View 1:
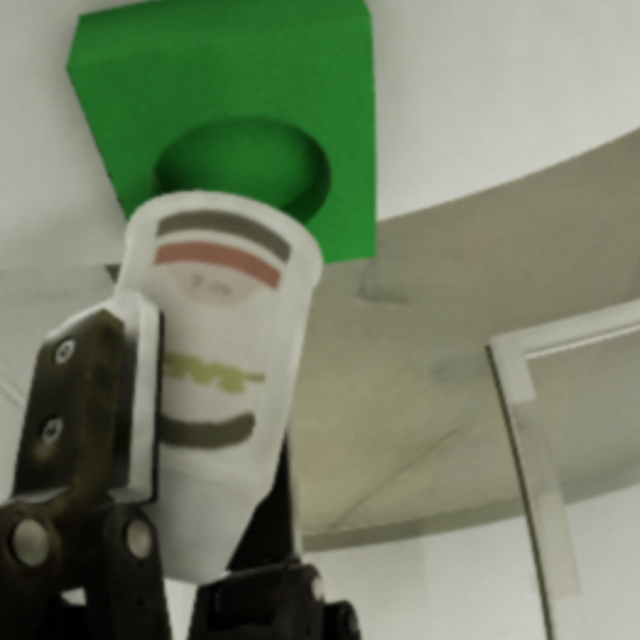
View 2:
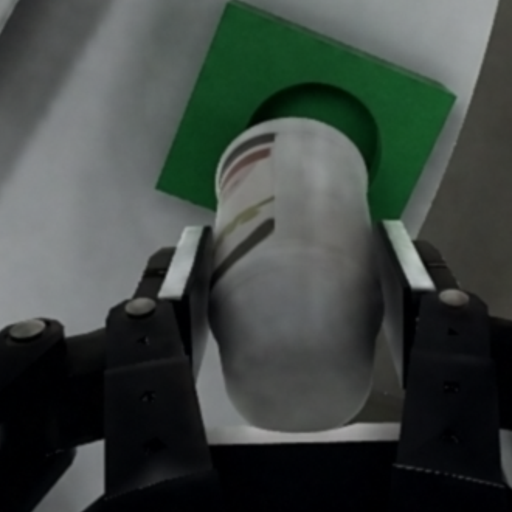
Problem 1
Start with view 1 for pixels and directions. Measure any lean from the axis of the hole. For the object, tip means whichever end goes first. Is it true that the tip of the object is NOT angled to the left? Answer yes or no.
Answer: yes
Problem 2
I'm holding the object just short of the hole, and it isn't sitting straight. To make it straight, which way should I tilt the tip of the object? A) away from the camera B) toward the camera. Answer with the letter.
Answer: A
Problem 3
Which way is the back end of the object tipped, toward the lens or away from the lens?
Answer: Away from the lens
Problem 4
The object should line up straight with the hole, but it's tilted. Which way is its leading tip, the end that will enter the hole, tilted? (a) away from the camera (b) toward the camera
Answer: b
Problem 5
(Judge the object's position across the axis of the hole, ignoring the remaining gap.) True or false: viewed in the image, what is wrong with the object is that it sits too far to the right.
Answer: False
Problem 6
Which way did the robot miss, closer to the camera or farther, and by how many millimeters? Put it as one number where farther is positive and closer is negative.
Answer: -5 mm
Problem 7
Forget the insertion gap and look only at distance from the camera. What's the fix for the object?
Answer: Move it away from the camera.
